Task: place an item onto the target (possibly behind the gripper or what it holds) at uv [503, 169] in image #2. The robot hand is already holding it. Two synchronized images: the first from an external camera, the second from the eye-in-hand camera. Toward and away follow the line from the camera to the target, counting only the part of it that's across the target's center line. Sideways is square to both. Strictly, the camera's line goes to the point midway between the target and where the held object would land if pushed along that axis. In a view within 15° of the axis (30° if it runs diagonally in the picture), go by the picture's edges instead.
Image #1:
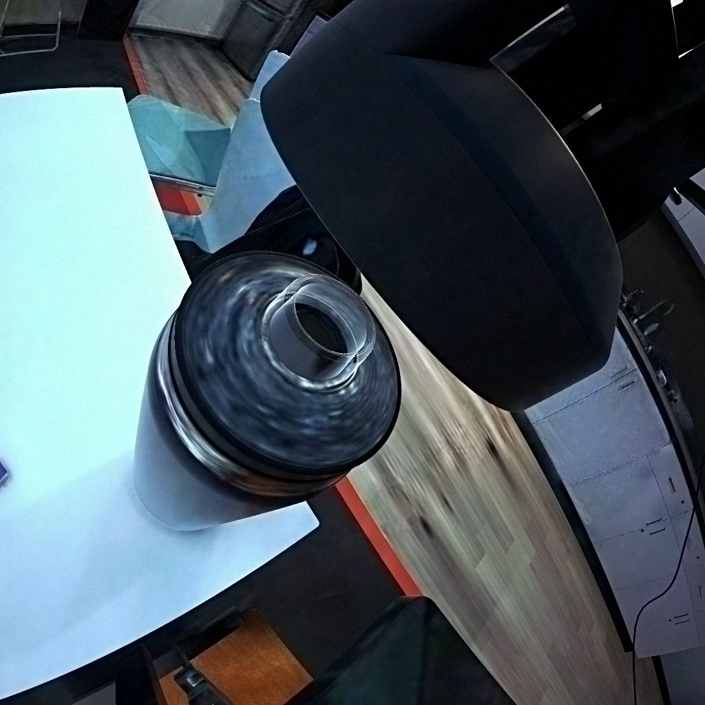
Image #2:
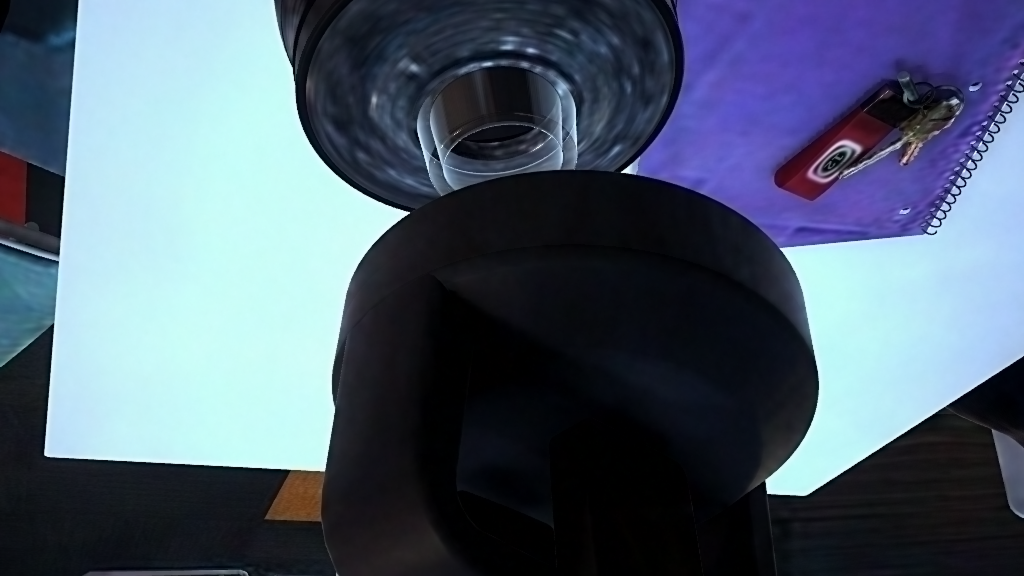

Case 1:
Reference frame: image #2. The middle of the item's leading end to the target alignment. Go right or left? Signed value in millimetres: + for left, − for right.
7
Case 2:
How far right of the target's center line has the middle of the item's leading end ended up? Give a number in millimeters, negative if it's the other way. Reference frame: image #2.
7
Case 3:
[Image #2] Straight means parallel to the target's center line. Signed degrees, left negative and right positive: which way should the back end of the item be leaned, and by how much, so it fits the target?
+8°
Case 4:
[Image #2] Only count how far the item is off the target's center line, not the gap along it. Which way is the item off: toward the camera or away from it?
Away from the camera, 1 mm.
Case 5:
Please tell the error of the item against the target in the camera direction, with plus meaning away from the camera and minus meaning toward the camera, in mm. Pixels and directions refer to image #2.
+1 mm
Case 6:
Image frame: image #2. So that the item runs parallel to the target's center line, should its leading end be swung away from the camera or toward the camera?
toward
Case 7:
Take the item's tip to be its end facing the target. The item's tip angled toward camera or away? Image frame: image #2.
away
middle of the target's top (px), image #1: (334, 314)
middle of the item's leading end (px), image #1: (424, 224)
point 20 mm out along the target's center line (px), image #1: (380, 267)
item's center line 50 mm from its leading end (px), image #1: (630, 82)
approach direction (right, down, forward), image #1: [-0.55, 0.47, 0.69]
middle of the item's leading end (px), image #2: (571, 338)
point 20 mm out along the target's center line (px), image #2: (516, 254)
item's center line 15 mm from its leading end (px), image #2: (571, 413)
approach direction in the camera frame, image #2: [-0.12, -0.82, 0.55]
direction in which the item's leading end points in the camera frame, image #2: [0.04, -0.75, 0.66]
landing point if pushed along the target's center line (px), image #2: (540, 165)
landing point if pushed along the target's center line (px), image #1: (322, 327)
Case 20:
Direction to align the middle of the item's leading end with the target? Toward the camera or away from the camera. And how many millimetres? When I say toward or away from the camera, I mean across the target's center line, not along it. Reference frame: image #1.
away, 7 mm
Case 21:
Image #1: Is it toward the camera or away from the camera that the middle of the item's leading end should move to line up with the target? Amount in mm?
away, 7 mm
